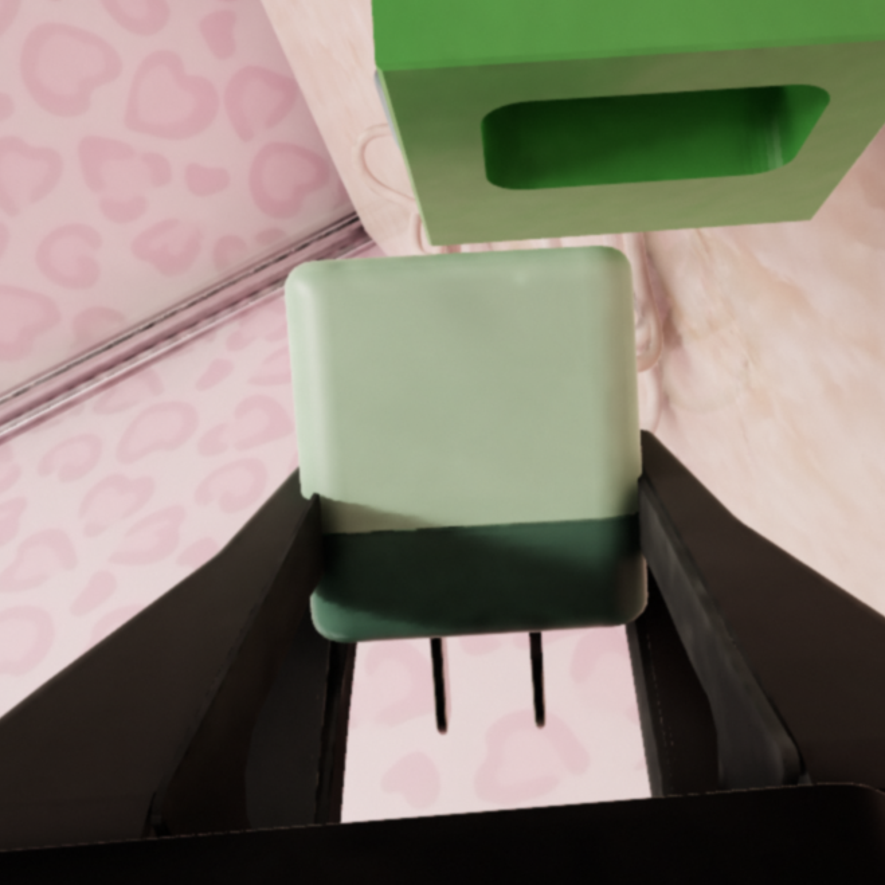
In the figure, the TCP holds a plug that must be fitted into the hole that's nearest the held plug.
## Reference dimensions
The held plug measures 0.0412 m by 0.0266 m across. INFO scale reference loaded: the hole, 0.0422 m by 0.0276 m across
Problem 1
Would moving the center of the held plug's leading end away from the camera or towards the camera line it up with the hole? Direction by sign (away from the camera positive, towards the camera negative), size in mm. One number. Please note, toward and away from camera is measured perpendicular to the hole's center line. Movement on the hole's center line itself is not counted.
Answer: +0.7

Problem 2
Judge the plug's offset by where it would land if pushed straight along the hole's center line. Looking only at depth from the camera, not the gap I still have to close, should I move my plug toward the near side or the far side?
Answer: Toward the far side.

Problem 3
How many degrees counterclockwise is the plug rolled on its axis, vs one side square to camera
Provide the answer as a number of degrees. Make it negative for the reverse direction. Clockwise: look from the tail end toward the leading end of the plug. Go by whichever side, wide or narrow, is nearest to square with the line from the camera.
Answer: +4

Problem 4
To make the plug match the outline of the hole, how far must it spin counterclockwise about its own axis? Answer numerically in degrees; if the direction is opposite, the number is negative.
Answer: -2

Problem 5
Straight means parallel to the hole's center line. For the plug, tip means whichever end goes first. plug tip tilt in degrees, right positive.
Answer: 2

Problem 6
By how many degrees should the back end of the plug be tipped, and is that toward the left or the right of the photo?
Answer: 2°, toward the right.

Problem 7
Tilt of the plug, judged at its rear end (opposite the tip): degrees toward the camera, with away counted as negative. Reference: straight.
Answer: -15°

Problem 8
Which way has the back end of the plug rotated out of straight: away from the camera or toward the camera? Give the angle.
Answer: Away from the camera, 15°

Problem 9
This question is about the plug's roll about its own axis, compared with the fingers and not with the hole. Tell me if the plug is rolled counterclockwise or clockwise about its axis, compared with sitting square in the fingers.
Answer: Counterclockwise
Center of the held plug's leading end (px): [462, 256]
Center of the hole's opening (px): [648, 142]
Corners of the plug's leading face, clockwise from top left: [278, 261], [630, 242], [614, 252], [323, 268]
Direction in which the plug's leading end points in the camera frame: [-0.05, -0.99, -0.12]
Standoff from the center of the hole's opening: 13.2 mm
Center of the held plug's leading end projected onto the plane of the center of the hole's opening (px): [455, 156]
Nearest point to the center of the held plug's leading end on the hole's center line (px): [658, 241]
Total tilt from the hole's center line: 15°
